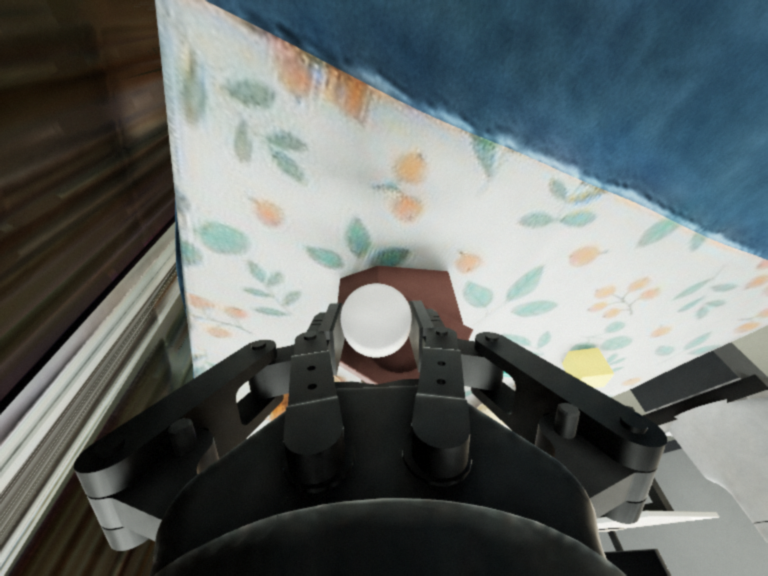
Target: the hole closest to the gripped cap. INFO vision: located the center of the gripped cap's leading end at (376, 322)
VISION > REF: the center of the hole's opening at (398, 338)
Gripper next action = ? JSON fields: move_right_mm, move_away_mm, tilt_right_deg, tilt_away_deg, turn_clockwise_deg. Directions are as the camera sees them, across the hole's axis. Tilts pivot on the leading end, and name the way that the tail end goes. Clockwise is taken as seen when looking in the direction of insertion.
{"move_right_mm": 13.0, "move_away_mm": 1.2, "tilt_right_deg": -1, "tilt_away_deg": 9, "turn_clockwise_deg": 0}
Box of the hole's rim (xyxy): [365, 308, 432, 372]
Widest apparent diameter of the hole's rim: 68 px
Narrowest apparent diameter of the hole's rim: 64 px
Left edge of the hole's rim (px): (364, 338)
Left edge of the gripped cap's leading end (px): (342, 322)
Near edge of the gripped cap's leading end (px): (376, 357)
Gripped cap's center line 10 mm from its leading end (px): (376, 317)
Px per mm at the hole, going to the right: 1.6
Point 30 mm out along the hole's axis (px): (400, 319)
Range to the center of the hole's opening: 18.6 cm
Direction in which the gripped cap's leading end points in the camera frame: [0.00, 0.35, 0.94]
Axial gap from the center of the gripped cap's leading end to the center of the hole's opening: 28.8 mm
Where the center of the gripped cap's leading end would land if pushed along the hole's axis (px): (378, 340)
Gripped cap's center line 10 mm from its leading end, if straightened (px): (375, 315)
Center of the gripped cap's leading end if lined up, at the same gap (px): (400, 320)
